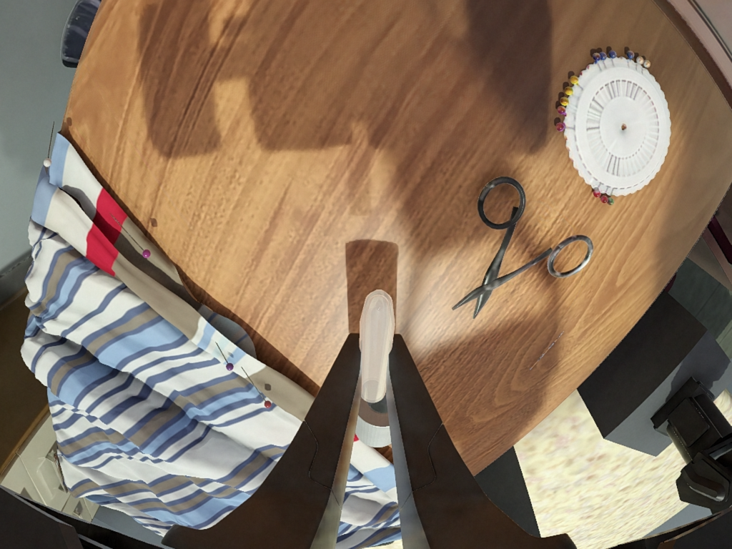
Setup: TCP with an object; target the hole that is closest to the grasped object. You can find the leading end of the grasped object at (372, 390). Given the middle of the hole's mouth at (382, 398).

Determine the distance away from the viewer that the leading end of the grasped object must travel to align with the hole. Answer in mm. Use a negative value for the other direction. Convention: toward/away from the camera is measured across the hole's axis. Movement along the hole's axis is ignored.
1.4
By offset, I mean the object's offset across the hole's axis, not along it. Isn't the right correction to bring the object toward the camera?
No
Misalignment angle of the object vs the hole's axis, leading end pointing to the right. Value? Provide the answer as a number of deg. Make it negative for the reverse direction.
0
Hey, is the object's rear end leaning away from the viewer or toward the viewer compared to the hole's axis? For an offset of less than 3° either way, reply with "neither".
neither
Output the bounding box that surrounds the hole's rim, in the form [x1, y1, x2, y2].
[366, 383, 398, 413]
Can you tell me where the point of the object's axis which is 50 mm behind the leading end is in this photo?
(376, 331)
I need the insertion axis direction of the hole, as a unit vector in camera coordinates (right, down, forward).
[-0.02, 0.61, 0.79]
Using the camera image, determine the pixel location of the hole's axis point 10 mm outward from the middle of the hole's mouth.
(383, 390)
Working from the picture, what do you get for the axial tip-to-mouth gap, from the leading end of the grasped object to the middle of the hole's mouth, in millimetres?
12.6 mm
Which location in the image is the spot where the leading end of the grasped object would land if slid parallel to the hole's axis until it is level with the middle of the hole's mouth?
(371, 399)
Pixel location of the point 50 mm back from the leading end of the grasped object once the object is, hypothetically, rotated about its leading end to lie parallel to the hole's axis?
(378, 329)
